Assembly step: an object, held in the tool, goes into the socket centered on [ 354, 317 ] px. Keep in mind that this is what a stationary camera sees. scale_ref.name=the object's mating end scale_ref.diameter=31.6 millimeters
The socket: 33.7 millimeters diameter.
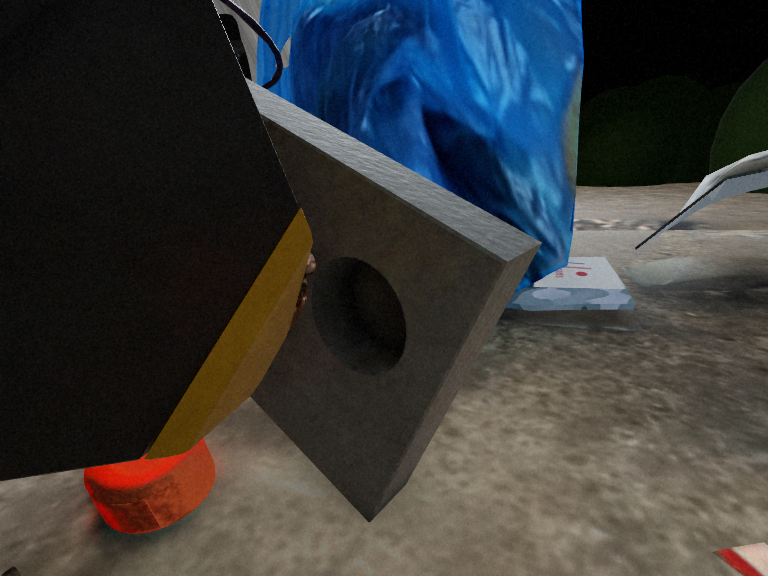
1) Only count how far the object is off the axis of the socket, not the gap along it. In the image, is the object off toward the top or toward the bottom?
Top
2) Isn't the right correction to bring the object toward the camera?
Yes
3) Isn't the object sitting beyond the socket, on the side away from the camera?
Yes
